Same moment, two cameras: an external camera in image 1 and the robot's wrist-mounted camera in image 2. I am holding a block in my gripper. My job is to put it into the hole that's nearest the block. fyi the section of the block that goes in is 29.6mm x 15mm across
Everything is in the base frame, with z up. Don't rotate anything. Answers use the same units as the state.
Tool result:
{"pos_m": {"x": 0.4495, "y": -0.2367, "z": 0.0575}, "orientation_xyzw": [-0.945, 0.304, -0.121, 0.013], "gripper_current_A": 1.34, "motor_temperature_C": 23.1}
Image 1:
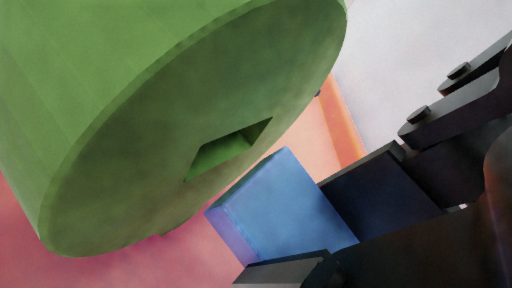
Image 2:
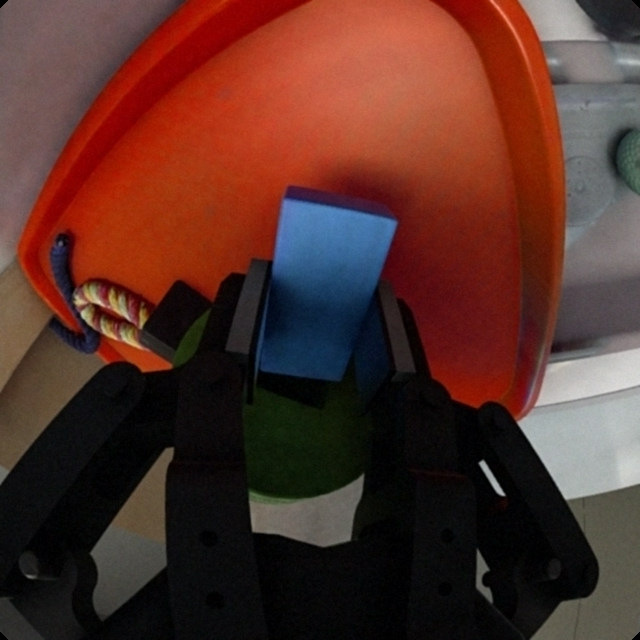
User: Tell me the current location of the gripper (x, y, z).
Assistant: {"x": 0.4495, "y": -0.2367, "z": 0.0575}

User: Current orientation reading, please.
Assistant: [-0.945, 0.304, -0.121, 0.013]
